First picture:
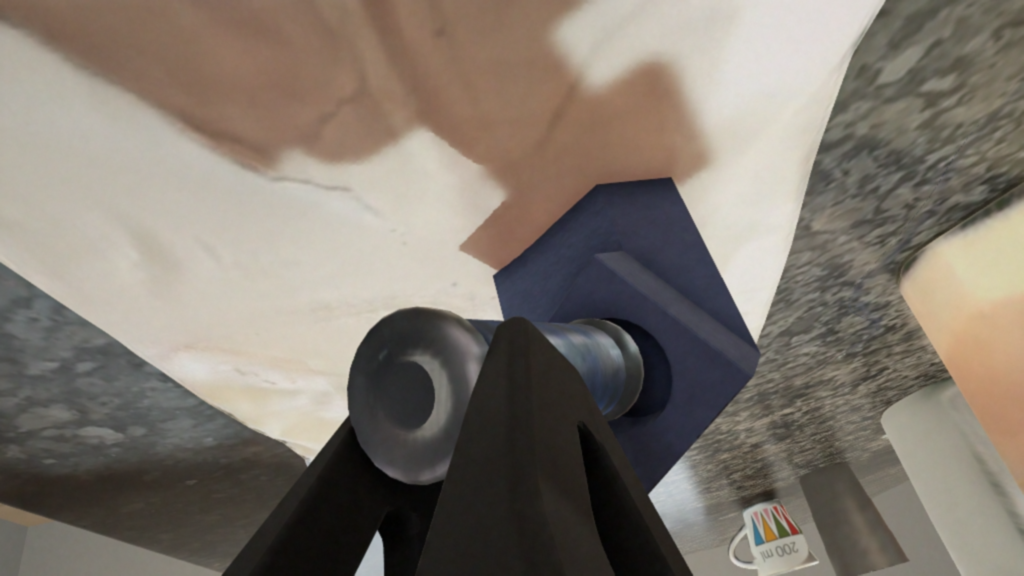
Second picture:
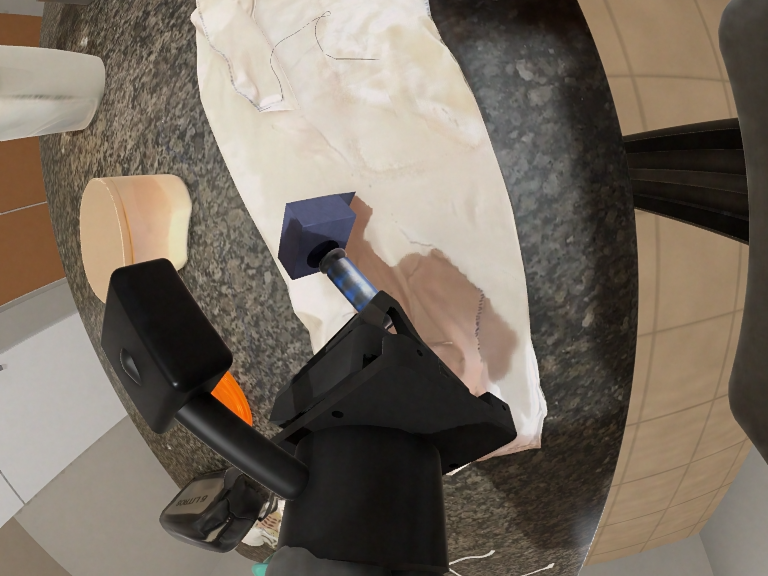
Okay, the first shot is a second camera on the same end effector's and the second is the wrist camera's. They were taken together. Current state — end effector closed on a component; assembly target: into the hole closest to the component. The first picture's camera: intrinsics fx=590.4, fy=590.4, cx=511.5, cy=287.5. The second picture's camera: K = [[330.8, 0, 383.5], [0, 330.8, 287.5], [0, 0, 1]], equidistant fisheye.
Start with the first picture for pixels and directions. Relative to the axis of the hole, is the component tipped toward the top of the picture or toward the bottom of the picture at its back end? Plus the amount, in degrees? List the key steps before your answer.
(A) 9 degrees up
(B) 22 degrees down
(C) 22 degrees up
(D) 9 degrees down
Leading end at (595, 370)
50 mm back along its center line: (449, 389)
If it were straight, that would be at (470, 454)
The difference has a component of 59.4 px toward the top of the picture
At about 7.76 px/mm, that's 59.4 / 7.76 = 7.7 mm
Its back end leans asin(7.7 / 50) = 9° that way, so its leading end points toward the bottom of the picture
=> A
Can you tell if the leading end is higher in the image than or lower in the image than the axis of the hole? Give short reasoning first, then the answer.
Leading end at (595, 370), hole at (612, 375)
Gap along the axis ≈ 4.8 mm
Pushed straight in, it lands at (602, 365)
Its miss has a component of 9.7 px toward the top of the picture
Scale that way ≈ 4.75 px/mm
Offset = 9.7 / 4.75 = 2.0 mm
=> higher
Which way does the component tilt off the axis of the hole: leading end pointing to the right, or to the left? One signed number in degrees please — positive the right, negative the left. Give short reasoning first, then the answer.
Leading end at (595, 370)
50 mm back along its center line: (449, 389)
If it were straight, that would be at (470, 454)
The difference has a component of 23.6 px to the left
At about 6.94 px/mm, that's 23.6 / 6.94 = 3.4 mm
Its back end leans asin(3.4 / 50) = 4° that way, so its leading end points to the right
=> 4
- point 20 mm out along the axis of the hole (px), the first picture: (580, 400)
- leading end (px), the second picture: (330, 258)
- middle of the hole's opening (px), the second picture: (323, 254)
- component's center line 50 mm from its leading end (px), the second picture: (380, 315)
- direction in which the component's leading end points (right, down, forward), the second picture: [-0.66, -0.72, 0.23]
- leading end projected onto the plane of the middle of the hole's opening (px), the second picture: (326, 253)
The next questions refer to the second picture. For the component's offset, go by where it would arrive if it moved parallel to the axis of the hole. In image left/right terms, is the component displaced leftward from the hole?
No
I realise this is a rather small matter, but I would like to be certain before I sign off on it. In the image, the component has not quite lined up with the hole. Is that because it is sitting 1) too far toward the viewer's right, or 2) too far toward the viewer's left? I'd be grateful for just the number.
1
